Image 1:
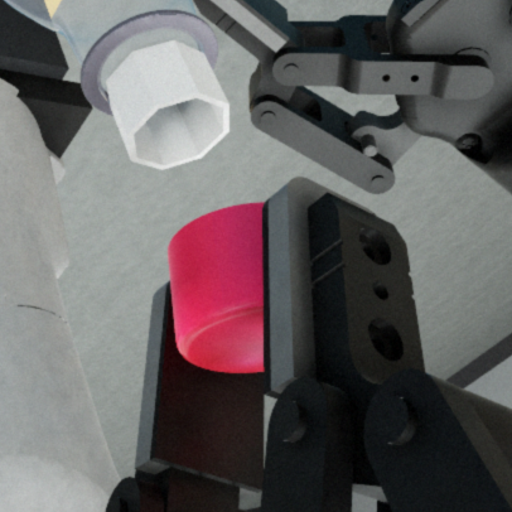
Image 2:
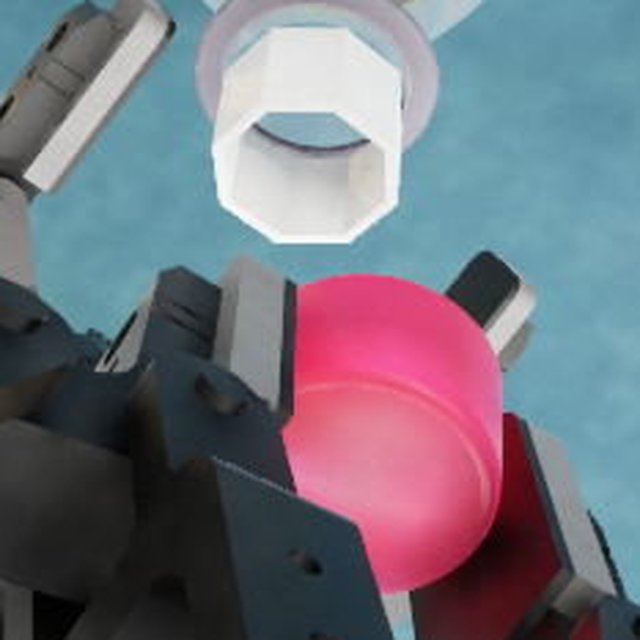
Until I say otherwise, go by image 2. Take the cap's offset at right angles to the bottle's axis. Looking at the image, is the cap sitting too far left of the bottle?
No
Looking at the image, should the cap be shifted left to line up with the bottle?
Yes
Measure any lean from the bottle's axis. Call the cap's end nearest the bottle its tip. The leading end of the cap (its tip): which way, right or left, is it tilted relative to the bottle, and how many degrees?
Right, 2.8°
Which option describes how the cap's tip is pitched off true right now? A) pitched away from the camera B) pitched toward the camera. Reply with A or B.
A
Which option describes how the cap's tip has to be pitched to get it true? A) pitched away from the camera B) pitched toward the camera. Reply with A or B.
B
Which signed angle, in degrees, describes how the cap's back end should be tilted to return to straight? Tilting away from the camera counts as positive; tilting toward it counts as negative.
+13.5°
